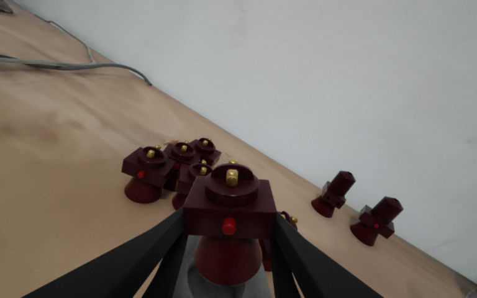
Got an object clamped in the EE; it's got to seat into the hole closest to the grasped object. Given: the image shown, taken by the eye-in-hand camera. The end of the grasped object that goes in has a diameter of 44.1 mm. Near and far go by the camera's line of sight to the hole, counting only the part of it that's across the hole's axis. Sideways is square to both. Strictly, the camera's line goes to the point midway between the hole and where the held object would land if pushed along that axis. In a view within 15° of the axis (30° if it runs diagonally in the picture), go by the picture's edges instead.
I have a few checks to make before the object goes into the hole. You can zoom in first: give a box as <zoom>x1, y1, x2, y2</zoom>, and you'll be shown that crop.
<zoom>150, 88, 360, 298</zoom>
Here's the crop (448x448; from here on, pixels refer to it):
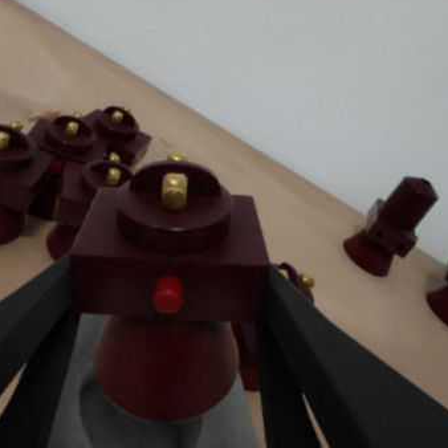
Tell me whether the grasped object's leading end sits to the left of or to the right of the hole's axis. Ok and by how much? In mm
1 mm left
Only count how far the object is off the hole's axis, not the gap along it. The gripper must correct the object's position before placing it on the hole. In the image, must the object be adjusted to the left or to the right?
To the right
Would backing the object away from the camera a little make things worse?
No
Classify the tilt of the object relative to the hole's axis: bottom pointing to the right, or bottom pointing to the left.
right
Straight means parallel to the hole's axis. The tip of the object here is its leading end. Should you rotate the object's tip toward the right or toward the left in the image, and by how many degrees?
Toward the left, 20°
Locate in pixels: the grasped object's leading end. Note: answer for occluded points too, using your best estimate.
[166, 351]
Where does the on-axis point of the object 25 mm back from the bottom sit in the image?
[170, 285]
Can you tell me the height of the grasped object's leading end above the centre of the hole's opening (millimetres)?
34
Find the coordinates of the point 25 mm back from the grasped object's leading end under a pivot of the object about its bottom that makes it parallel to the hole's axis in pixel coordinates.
[198, 298]
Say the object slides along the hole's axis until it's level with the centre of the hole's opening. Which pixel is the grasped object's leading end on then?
[131, 411]
